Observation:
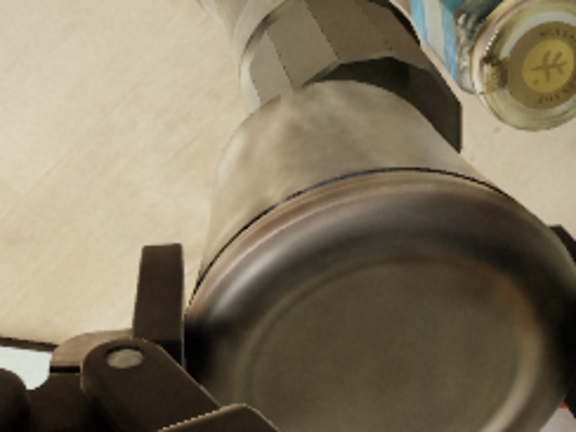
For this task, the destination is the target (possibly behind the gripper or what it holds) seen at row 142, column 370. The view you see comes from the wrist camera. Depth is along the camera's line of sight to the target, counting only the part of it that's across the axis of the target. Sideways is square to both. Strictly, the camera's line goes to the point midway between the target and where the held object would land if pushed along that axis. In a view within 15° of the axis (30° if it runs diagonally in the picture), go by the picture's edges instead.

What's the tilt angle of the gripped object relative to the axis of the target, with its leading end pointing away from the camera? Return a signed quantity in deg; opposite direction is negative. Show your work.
Leading end at x=330, y=188
50 mm back along its center line: x=378, y=335
If it were straight, that would be at x=396, y=345
The difference has a component of 16.1 px towards the camera
At about 4.49 px/mm, that's 16.1 / 4.49 = 3.6 mm
Its tail end leans asin(3.6 / 50) = 4° that way, so its leading end points away from the camera
=> 4
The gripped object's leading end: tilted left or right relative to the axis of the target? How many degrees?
right, 2°
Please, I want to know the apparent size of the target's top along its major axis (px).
197 px
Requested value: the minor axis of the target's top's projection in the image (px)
166 px
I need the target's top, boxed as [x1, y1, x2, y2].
[273, 50, 462, 226]
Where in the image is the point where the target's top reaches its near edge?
x=332, y=61
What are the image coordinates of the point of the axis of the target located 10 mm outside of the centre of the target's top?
x=383, y=165
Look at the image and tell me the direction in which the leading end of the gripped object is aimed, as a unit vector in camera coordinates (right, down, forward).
[-0.04, -0.49, 0.87]
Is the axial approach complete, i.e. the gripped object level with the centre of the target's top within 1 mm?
no
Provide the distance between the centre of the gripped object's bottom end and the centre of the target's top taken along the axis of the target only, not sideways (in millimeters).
10.6 mm
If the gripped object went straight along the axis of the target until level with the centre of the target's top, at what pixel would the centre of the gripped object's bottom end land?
x=320, y=163
